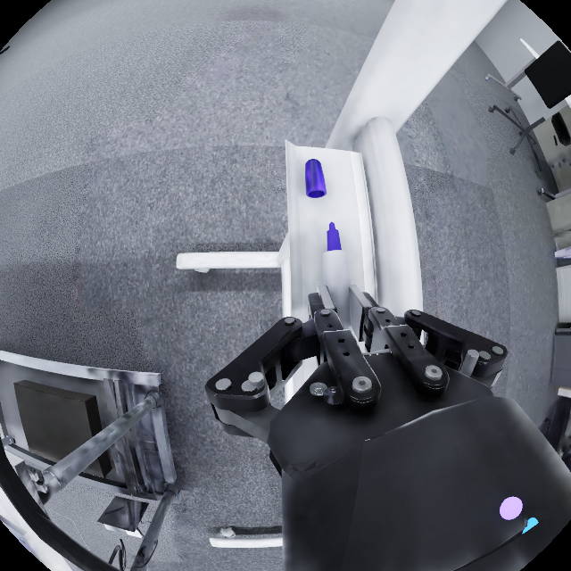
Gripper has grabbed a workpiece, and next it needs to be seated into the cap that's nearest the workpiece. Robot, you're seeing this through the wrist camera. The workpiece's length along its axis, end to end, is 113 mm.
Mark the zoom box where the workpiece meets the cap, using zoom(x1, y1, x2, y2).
zoom(290, 160, 400, 270)
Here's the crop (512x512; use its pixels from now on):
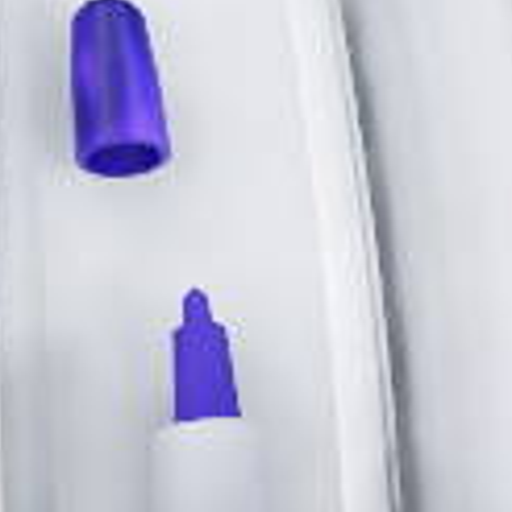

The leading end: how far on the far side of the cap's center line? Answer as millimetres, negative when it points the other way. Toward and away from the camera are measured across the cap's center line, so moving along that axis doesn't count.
-3

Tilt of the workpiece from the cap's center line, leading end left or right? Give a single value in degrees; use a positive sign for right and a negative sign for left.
0

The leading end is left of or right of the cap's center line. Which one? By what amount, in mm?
right, 9 mm

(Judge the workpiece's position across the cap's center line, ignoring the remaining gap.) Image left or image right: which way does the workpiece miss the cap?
Image right
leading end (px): [193, 284]
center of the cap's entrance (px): [123, 159]
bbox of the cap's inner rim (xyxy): [86, 142, 161, 174]
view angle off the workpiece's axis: 72 deg
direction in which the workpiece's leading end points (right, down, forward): [-0.06, -0.99, 0.08]
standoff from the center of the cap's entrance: 23 mm
